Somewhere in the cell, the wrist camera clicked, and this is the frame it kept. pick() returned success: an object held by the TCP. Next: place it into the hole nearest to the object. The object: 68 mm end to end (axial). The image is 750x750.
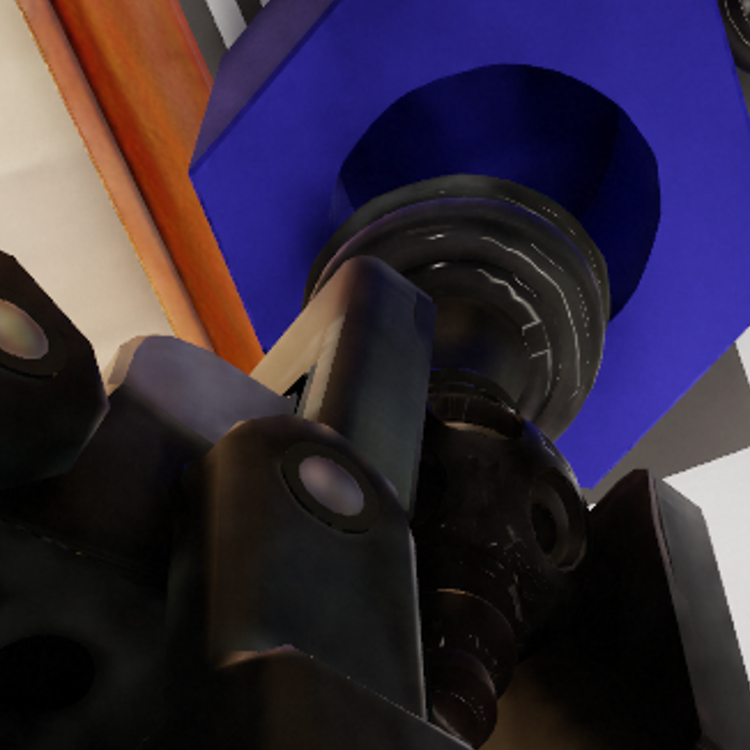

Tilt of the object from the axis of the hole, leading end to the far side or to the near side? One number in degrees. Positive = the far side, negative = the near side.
-0.1
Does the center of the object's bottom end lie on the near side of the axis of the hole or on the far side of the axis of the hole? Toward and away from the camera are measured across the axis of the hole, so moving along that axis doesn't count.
far side
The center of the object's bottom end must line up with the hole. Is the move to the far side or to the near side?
near side
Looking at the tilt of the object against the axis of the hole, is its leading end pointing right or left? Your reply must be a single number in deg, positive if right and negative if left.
4.0
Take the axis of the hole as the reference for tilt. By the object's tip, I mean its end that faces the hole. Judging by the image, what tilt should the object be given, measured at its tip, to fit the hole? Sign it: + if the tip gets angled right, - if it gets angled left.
-4.0°
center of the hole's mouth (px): (500, 229)
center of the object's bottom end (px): (460, 319)
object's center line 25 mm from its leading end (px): (455, 429)
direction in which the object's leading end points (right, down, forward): [-0.03, -0.41, 0.91]
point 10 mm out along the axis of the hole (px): (508, 263)
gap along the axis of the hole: 4.6 mm
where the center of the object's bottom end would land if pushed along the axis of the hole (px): (458, 302)
